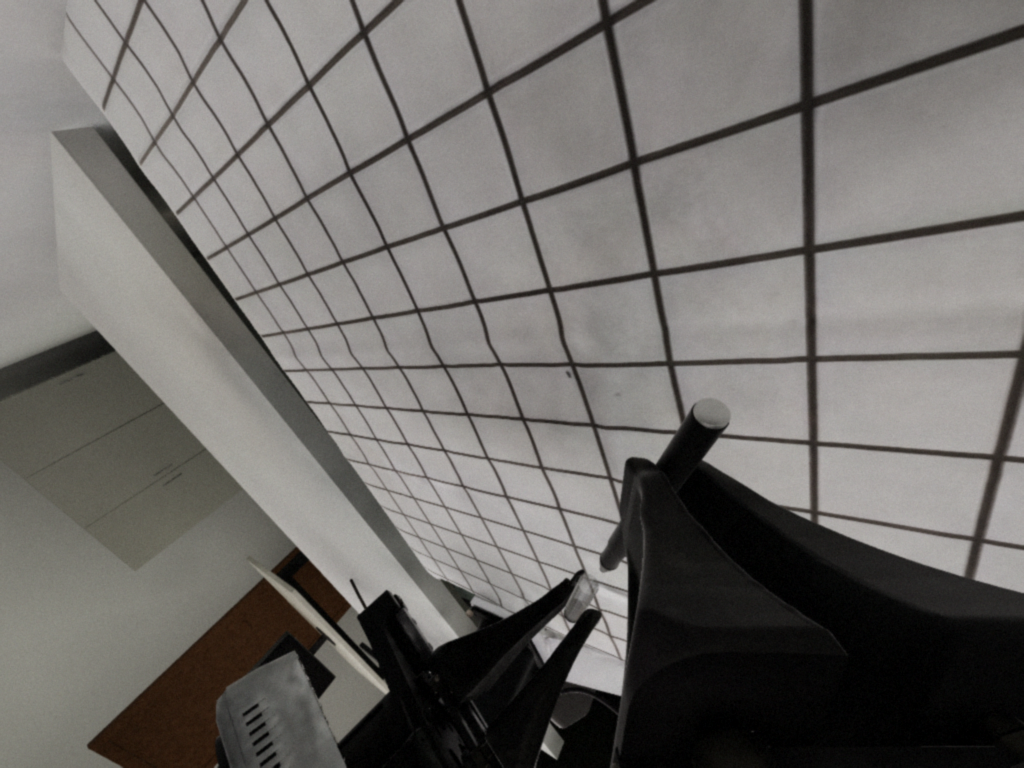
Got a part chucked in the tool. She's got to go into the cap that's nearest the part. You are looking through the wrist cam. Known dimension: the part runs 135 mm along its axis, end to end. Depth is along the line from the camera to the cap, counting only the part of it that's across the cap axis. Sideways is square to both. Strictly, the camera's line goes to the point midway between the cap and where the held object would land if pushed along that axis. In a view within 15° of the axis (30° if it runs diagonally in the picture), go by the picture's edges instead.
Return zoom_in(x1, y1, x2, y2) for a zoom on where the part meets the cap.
zoom_in(560, 540, 660, 640)
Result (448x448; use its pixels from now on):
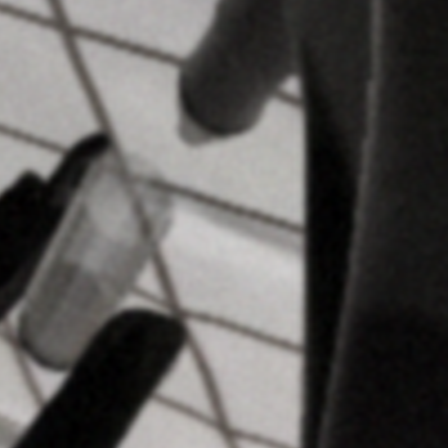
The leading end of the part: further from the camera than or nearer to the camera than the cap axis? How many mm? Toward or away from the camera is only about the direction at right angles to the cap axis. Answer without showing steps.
Further, 9.9 mm
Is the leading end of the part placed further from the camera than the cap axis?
Yes
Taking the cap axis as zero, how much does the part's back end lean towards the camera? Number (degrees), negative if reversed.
9
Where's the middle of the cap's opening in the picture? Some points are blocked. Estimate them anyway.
[128, 198]
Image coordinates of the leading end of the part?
[193, 129]
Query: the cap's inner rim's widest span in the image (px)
96 px
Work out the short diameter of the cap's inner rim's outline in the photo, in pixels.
80 px
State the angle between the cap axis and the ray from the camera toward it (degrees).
24°
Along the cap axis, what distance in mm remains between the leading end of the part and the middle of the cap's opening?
1.4 mm
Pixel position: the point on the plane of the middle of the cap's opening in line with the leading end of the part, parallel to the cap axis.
[190, 135]
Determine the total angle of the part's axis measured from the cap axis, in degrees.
9°
